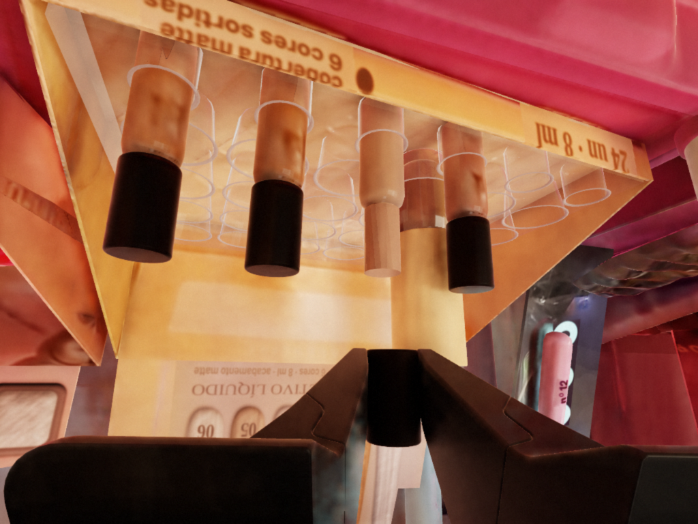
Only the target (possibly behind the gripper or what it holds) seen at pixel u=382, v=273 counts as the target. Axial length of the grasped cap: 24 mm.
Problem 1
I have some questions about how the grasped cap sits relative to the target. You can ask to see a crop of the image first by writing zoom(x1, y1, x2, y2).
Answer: zoom(250, 224, 550, 524)
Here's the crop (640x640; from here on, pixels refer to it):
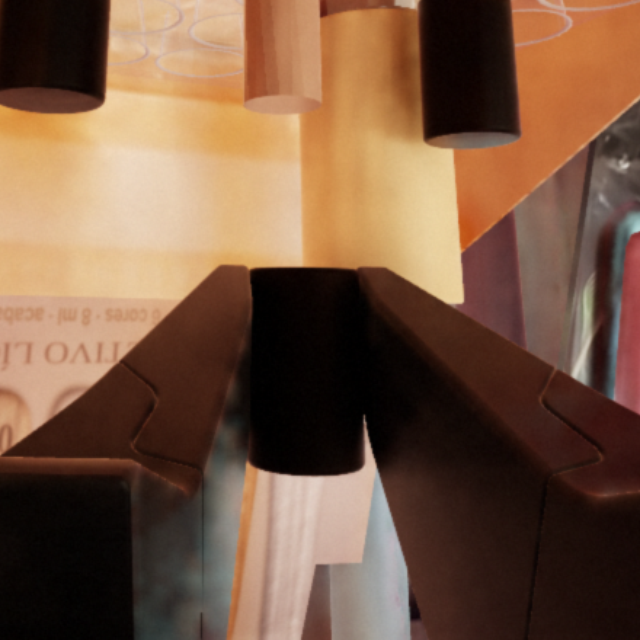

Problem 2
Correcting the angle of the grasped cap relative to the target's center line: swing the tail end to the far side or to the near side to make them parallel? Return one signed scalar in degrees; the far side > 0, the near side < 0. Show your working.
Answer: If it were straight, the grasped cap would be seen about 87° from end-on
It's seen about 88° from end-on
Its tail end leans 88 - 87 = 1° to the far side, so its leading end points to the near side
So: -1

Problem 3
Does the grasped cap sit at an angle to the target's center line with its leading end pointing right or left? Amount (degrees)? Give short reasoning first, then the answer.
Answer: Leading end at (302, 268)
20 mm back along its center line: (305, 432)
If it were straight, that would be at (306, 432)
The difference has a component of 0.3 px left
At about 8.01 px/mm, that's 0.3 / 8.01 = 0.0 mm
Its tail end leans asin(0.0 / 20) = 0° that way
So: 0°

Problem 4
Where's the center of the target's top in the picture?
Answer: (282, 105)

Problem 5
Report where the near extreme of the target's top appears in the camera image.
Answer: (281, 95)

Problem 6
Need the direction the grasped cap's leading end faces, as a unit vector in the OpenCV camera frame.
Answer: [0.01, -0.96, 0.27]

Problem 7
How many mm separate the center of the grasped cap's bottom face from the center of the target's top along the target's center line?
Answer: 22.4 mm

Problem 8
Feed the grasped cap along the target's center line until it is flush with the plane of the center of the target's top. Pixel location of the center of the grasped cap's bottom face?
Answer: (299, 105)

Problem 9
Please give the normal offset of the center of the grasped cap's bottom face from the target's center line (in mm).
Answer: 2.5 mm
